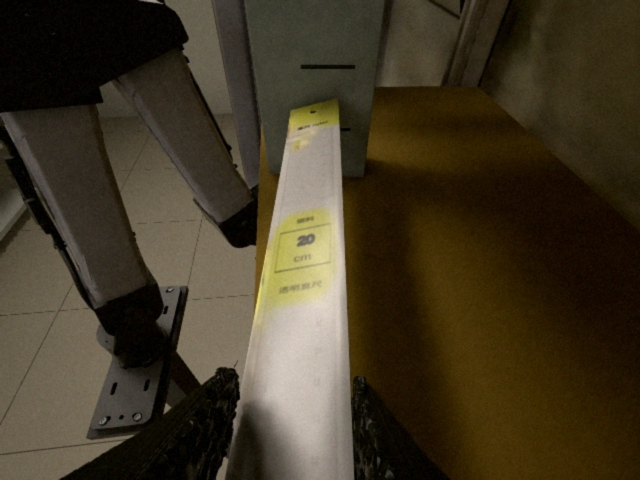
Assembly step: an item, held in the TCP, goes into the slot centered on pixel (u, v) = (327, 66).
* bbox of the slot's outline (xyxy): [300, 64, 354, 69]
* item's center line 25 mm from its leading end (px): (312,120)
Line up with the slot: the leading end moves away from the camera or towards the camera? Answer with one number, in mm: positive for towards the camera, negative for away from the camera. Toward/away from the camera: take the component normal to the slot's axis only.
+26.3
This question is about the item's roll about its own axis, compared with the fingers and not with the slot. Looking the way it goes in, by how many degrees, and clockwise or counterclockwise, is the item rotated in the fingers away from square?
It's rotated 19° counterclockwise away from square.
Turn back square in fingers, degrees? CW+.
+19°
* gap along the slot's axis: 2.5 mm
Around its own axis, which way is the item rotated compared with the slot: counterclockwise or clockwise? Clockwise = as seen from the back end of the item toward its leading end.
counterclockwise
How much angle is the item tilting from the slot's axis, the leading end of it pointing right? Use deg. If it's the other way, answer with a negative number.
0
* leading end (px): (314,105)
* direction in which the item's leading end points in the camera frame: [0.02, -0.73, 0.68]
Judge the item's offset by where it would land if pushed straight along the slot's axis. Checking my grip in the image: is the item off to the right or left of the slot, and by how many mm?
Left, 9.4 mm
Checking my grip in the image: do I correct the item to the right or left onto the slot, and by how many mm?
Right, 9.4 mm
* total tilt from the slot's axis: 1°
